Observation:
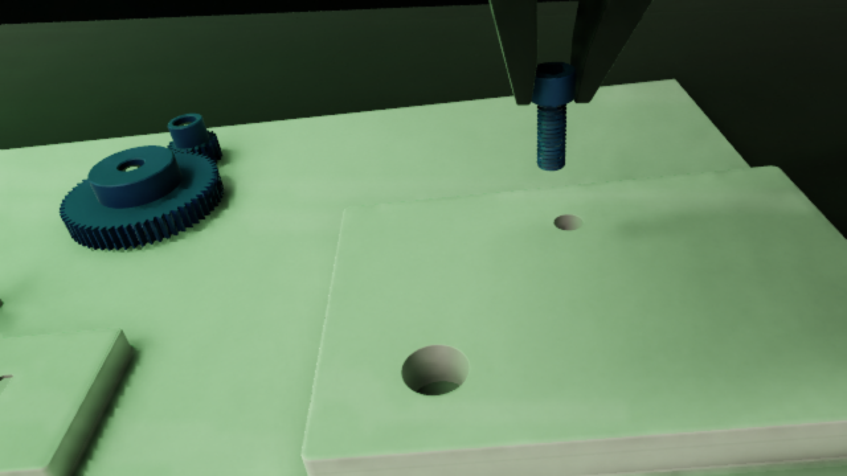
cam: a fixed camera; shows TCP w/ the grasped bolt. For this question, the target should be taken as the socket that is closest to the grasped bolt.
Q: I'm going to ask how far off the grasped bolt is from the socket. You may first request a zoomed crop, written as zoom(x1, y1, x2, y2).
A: zoom(440, 10, 680, 250)
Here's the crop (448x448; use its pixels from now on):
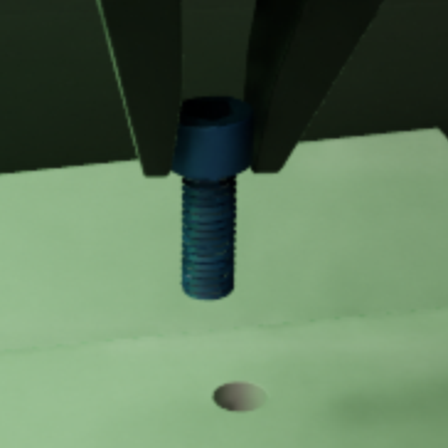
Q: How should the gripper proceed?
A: Move the grasped bolt 5 mm to the right and 4 mm away from the viewer. Then slide it straight in.
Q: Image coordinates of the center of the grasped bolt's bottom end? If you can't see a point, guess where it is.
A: [207, 288]
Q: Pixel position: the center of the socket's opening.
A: [240, 395]
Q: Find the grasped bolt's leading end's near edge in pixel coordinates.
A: [207, 300]
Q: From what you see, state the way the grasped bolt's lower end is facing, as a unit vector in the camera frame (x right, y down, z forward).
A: [0.10, 0.82, 0.56]
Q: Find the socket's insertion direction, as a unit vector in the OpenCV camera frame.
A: [0.11, 0.81, 0.57]
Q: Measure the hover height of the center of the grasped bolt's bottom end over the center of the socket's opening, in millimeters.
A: 23
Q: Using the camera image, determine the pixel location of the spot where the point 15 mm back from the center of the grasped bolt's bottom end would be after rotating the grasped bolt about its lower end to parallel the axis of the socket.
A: [207, 200]
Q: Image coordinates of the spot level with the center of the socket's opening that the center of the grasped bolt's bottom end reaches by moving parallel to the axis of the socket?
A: [207, 410]
